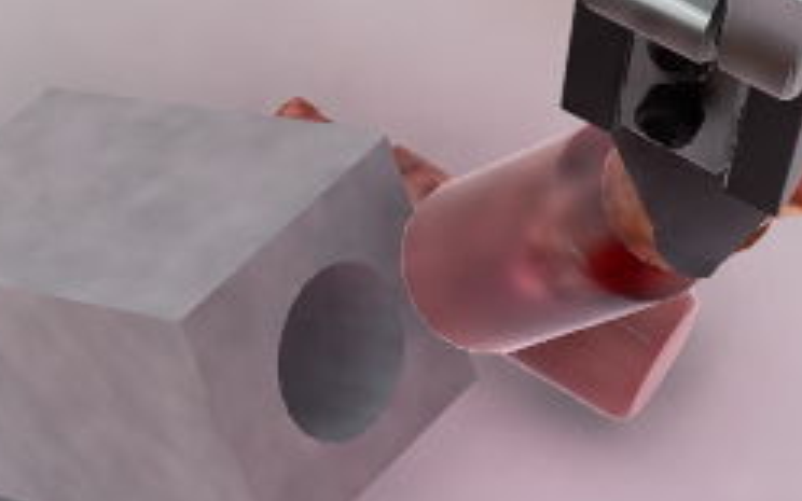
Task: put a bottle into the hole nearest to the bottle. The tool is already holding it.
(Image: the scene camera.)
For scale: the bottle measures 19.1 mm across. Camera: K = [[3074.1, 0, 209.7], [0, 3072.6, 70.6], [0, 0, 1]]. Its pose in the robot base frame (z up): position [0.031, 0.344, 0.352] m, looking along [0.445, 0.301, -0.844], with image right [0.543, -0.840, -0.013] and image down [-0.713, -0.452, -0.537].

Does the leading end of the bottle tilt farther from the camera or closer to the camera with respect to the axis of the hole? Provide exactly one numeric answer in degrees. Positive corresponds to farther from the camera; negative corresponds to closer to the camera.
21

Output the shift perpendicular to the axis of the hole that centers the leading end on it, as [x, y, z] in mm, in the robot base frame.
[-9.4, -3.4, -5.2]

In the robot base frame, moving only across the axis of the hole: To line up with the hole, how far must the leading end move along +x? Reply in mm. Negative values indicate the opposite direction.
-9.4

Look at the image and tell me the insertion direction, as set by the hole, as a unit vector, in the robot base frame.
[0.00, 0.83, -0.55]

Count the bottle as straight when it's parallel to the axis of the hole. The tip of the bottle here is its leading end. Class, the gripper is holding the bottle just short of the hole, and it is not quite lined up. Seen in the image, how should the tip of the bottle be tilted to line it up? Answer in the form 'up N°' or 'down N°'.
up 16°

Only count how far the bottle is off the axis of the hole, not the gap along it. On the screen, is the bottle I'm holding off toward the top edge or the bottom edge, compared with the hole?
top

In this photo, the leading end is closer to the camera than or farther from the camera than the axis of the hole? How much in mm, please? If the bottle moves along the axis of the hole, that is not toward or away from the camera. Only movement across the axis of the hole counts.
farther, 0.1 mm

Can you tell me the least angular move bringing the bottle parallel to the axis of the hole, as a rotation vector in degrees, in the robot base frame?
[26, -1, -2]

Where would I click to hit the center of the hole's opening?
[342, 352]

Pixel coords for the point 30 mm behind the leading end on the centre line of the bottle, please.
[627, 207]

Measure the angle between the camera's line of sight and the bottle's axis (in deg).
33°

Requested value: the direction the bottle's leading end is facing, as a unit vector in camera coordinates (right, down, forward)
[-0.43, 0.26, 0.87]

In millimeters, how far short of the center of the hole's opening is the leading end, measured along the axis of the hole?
16.0 mm

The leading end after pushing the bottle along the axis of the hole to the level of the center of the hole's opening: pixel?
[361, 250]

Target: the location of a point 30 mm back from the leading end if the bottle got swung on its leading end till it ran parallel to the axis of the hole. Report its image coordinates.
[701, 307]

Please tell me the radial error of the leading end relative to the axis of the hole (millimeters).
11.3 mm
